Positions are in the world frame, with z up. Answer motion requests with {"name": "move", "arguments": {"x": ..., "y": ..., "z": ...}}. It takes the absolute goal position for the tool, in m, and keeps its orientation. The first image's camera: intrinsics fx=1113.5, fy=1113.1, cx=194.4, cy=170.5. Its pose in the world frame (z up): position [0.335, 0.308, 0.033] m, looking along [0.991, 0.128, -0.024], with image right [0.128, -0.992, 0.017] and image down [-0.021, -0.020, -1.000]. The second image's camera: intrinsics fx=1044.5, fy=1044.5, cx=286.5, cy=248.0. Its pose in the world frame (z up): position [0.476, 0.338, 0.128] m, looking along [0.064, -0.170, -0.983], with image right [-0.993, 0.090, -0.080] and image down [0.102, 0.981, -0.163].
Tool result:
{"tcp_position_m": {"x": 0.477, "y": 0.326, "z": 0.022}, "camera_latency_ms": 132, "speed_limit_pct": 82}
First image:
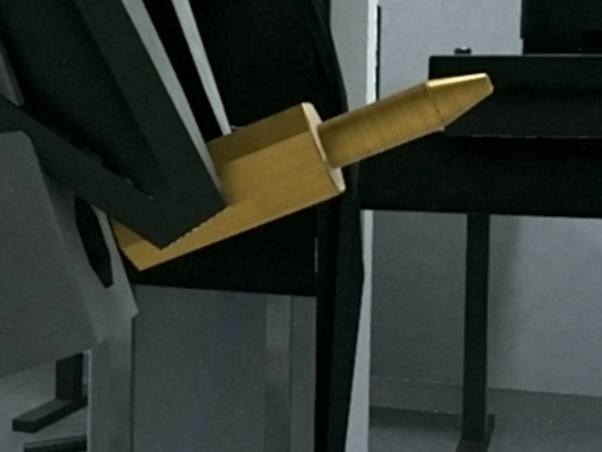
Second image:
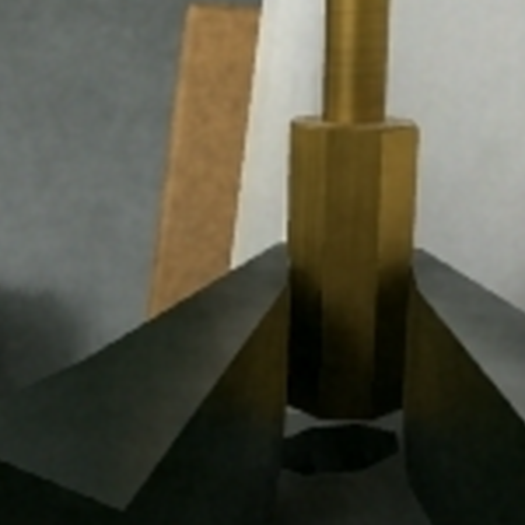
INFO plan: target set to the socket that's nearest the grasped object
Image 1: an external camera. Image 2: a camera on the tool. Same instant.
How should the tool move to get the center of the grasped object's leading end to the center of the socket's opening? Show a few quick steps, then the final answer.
Now at {"x": 0.477, "y": 0.326, "z": 0.022}
Move by {"x": 0.002, "y": 0.005, "z": -0.002}
x: 0.477 + 0.002 = 0.479
y: 0.326 + 0.005 = 0.331
z: 0.022 - 0.002 = 0.020
Answer: {"name": "move", "arguments": {"x": 0.479, "y": 0.331, "z": 0.020}}

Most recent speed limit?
82%

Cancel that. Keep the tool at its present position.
{"name": "move", "arguments": {"x": 0.477, "y": 0.326, "z": 0.022}}
